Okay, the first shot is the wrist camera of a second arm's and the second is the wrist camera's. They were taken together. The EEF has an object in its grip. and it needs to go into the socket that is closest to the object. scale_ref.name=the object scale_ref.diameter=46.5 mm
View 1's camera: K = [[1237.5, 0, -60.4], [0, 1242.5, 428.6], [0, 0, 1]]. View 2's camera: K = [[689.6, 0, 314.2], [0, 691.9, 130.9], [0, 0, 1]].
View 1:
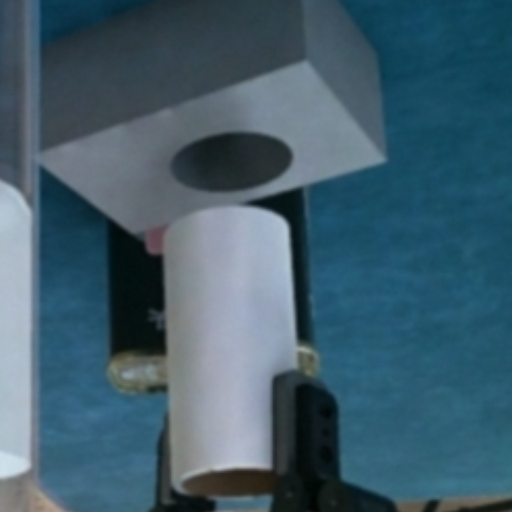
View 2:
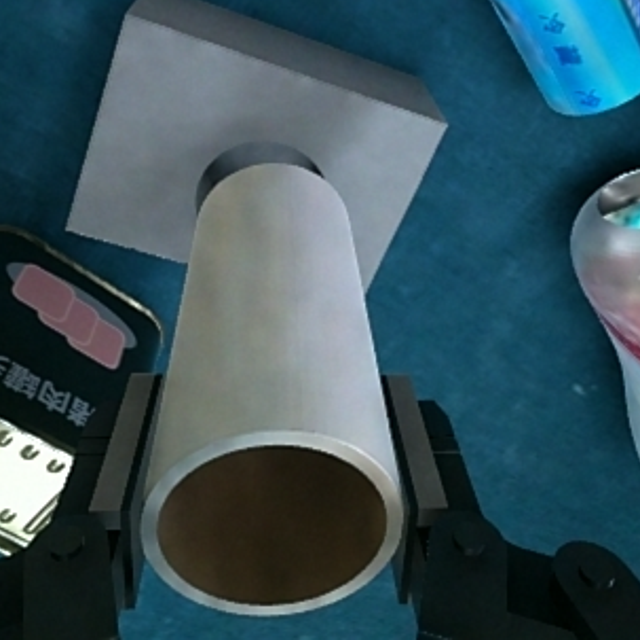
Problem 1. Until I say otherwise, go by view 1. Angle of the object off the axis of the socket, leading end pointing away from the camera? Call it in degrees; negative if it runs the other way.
0
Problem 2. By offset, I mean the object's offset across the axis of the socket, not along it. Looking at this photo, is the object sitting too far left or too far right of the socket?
It's sitting too far left.
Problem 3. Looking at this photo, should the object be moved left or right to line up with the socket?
It should be moved right.
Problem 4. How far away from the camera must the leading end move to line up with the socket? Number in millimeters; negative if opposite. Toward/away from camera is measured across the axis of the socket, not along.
9.5
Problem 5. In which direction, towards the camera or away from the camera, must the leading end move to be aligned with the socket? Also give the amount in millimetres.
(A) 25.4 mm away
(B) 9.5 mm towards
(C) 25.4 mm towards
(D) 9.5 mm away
D
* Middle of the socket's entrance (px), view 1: (230, 163)
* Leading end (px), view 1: (225, 235)
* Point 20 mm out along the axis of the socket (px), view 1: (233, 209)
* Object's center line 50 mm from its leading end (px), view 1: (231, 360)
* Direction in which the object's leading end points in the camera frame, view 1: [0.02, -0.95, 0.30]
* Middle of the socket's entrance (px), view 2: (262, 202)
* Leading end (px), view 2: (273, 232)
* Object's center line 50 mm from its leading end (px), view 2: (273, 346)
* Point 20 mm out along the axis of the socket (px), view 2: (261, 233)
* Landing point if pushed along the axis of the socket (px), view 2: (273, 178)
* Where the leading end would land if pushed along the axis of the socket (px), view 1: (221, 152)
